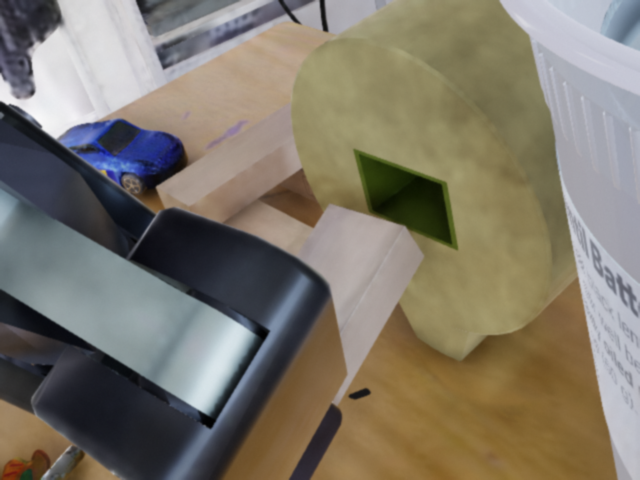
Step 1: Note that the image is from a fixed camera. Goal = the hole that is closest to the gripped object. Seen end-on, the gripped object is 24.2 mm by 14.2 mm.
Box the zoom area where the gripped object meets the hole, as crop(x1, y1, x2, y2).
crop(270, 130, 480, 340)
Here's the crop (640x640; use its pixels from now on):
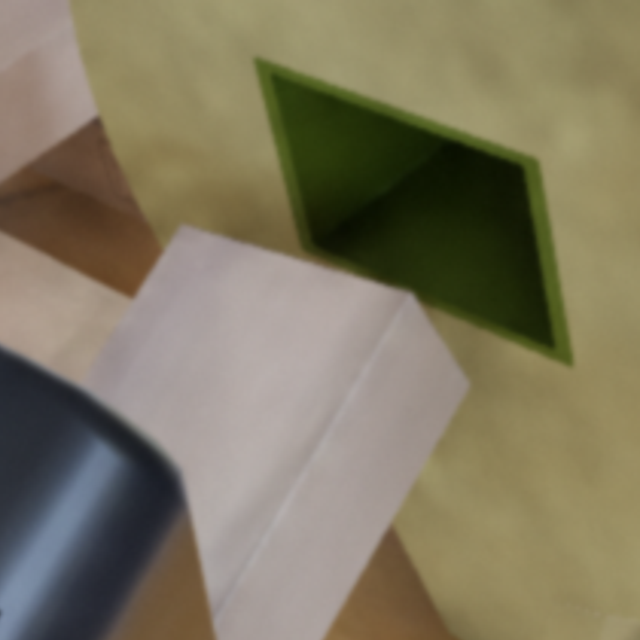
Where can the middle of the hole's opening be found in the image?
(410, 208)
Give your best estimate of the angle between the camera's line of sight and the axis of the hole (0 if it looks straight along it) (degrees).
58.1
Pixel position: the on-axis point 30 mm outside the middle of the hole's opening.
(155, 407)
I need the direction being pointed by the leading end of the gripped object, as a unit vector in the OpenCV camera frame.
[0.51, -0.81, 0.28]
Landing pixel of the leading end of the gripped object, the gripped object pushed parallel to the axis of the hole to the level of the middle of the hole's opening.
(413, 232)
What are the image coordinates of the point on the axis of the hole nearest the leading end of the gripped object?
(320, 278)
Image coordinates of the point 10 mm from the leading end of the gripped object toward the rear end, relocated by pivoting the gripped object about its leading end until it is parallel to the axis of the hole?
(240, 368)
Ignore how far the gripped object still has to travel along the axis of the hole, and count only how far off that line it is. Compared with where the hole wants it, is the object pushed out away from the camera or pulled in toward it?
Pushed out
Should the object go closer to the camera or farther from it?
Closer
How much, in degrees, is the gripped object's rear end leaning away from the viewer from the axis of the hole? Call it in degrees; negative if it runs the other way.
8.2
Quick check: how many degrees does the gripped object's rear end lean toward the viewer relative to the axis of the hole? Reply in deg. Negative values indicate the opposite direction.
-8.2
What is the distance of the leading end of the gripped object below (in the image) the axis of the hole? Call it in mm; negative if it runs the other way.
1.8
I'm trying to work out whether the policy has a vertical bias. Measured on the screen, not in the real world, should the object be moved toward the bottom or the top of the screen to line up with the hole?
Top
